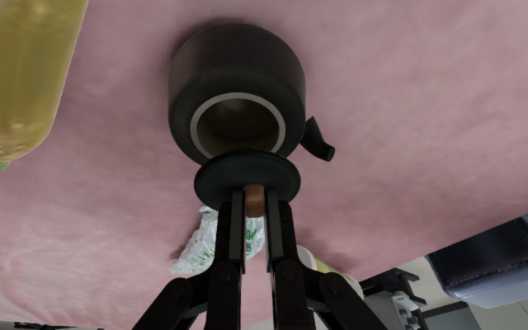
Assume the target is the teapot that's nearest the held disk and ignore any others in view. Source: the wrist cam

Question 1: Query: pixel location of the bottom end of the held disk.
(247, 171)
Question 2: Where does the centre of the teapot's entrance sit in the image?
(238, 134)
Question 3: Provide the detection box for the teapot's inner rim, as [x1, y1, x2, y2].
[196, 98, 279, 162]
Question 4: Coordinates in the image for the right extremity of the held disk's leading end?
(282, 170)
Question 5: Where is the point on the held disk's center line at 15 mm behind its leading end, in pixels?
(248, 191)
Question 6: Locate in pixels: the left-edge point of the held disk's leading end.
(211, 171)
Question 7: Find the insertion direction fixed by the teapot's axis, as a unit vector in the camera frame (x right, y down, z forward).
[-0.06, -0.72, 0.69]
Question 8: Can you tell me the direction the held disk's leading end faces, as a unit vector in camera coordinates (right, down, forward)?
[-0.07, -0.76, 0.65]
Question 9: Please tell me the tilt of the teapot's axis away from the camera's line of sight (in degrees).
40
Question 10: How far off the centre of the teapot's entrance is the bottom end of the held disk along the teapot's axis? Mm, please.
20.0 mm
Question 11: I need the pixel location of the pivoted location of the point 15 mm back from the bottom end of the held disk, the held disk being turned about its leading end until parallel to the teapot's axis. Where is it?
(248, 191)
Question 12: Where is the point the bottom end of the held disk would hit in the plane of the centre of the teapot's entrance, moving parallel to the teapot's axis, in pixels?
(246, 148)
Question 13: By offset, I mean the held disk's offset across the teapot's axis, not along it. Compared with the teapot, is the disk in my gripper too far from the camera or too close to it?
It's too far from the camera.
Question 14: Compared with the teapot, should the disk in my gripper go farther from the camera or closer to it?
It should go closer to the camera.
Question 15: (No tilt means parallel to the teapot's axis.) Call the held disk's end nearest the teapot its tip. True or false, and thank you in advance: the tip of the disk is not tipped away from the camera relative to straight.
True
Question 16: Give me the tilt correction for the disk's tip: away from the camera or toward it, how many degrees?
Away from the camera, 3°
